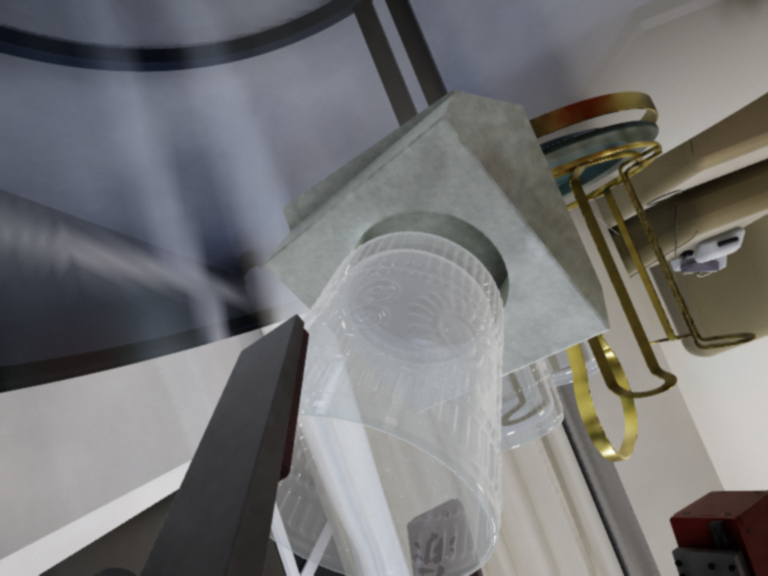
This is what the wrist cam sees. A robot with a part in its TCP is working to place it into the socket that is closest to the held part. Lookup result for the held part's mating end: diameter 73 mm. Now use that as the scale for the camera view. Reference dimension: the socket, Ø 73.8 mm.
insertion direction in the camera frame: [0.24, -0.55, 0.80]
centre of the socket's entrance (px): (426, 284)
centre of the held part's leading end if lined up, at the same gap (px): (417, 310)

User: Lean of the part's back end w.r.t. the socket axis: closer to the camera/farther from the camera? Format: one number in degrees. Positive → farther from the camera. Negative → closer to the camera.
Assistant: 1
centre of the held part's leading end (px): (417, 301)
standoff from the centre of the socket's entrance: 0.021 m
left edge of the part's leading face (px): (341, 277)

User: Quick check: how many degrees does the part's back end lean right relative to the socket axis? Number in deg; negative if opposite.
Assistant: 0
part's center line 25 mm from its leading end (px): (405, 339)

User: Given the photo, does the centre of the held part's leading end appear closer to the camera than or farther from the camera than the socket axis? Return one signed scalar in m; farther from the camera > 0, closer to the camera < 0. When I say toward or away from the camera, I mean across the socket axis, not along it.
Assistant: -0.005
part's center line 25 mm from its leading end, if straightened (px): (405, 339)
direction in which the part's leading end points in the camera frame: [0.24, -0.56, 0.79]
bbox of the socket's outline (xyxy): [349, 210, 508, 346]
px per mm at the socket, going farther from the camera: 1.8
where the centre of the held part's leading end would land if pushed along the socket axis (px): (425, 275)
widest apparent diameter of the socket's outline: 161 px
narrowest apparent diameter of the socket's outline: 133 px
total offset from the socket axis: 0.005 m
